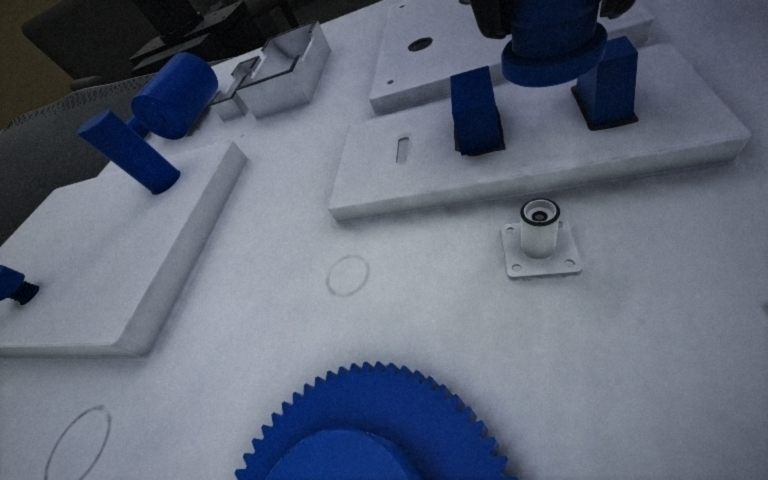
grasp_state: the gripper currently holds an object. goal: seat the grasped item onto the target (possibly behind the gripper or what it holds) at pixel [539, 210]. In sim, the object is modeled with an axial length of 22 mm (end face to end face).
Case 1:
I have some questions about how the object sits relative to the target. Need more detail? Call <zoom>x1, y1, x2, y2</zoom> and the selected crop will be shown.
<zoom>420, 0, 750, 330</zoom>
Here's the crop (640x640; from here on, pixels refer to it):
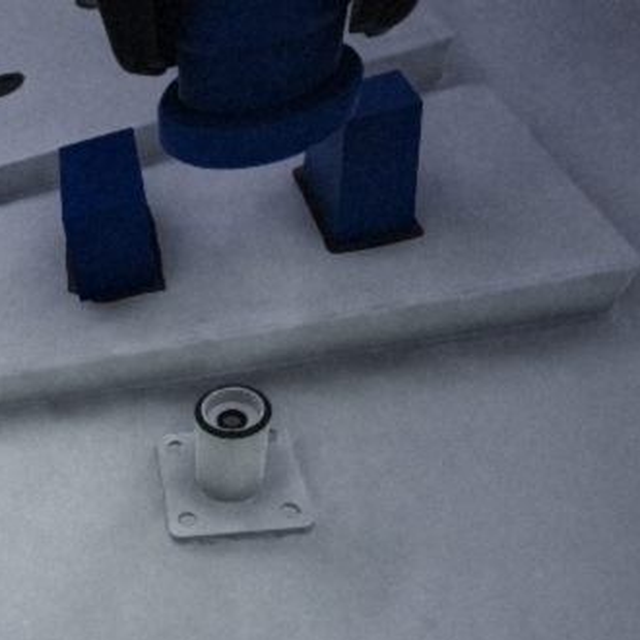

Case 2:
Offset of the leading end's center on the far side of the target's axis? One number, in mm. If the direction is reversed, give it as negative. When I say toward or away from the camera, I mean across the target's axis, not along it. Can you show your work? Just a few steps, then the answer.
Leading end at [252, 122], target at [232, 408]
Gap along the axis ≈ 32.8 mm
Pushed straight on, it lands at [236, 383]
Its miss has a component of 24.9 px farther from the camera
Scale that way ≈ 6.27 px/mm
Offset = 24.9 / 6.27 = 4.0 mm
Answer: +4.0

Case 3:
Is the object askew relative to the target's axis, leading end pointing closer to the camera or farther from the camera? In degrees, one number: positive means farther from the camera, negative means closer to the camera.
-2

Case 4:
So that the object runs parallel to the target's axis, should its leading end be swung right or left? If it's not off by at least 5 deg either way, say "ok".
ok
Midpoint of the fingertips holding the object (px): [263, 48]
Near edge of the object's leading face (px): [249, 171]
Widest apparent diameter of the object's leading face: 202 px
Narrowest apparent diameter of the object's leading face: 88 px
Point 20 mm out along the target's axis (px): [239, 276]
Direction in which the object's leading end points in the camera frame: [0.33, 0.59, 0.74]
